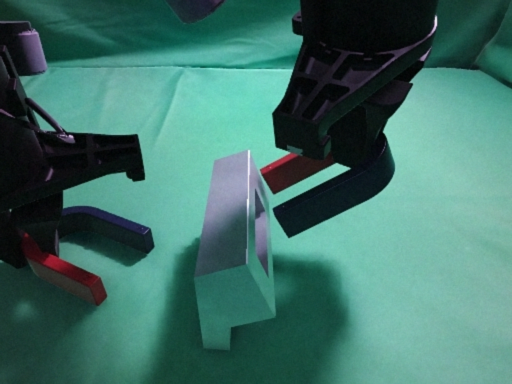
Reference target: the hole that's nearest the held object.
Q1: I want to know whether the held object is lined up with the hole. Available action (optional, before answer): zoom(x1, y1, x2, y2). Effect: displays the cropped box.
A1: zoom(170, 50, 430, 310)
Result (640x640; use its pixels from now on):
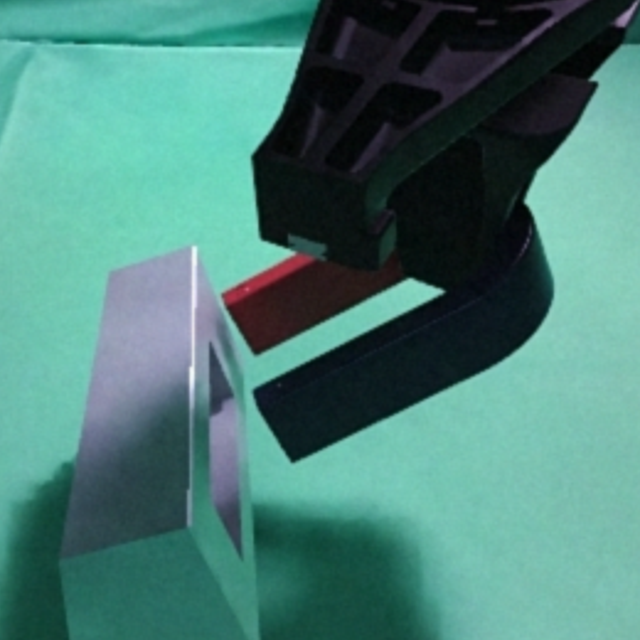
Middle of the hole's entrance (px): (224, 441)
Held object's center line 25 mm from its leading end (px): (336, 330)
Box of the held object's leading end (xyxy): [219, 292, 290, 468]
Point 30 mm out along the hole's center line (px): (344, 408)
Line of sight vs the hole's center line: 78 degrees
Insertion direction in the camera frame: [-0.94, 0.28, 0.19]
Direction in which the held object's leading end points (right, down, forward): [-0.88, 0.45, 0.15]
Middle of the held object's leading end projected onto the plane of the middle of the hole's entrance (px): (224, 380)

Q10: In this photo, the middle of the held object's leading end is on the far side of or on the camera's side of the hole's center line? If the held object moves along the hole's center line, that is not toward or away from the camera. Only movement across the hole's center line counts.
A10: Far side

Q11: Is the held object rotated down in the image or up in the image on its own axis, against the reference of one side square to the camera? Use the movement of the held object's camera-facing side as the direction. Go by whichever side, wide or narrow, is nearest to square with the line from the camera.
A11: Down

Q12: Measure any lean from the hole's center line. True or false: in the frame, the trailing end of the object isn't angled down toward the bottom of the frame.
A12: True
